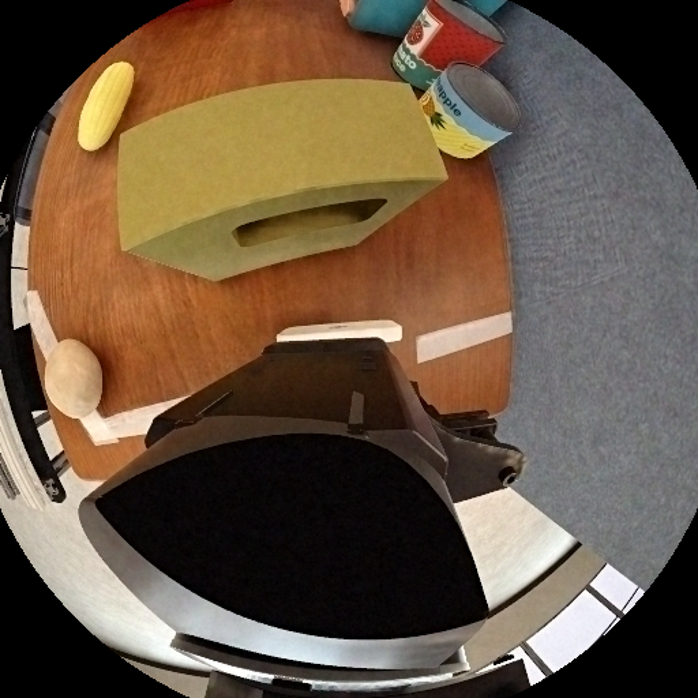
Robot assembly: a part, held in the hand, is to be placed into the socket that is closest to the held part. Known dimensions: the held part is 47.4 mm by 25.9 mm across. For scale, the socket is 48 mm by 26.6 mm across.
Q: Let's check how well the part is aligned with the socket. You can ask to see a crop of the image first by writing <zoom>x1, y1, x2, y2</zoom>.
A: <zoom>190, 140, 500, 450</zoom>
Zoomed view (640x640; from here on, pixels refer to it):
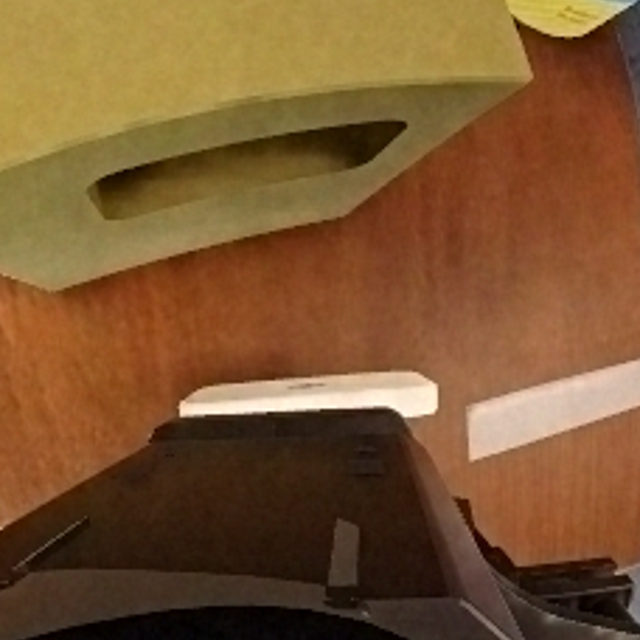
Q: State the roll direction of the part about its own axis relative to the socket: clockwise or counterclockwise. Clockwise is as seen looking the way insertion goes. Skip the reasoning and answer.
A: counterclockwise
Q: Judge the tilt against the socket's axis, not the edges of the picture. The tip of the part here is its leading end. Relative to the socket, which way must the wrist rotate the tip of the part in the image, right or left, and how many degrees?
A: Left, 10 degrees
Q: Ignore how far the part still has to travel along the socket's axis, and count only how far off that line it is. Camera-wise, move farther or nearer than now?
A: Nearer
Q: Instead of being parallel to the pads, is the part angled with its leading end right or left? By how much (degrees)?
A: Can't tell exactly from this view: somewhere between 3° left and 26° right. I'd look again from closer, or from another side.
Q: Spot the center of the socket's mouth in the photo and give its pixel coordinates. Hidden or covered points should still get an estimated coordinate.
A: x=246, y=168
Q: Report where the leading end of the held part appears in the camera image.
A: x=306, y=385
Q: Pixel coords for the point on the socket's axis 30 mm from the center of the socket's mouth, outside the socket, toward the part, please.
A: x=292, y=352
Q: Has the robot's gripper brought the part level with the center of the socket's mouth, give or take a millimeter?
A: no
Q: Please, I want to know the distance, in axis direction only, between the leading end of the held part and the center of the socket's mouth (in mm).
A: 38.1
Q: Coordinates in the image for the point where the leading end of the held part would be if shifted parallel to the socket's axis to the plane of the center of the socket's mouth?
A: x=259, y=195
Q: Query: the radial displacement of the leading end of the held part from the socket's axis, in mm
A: 20.3
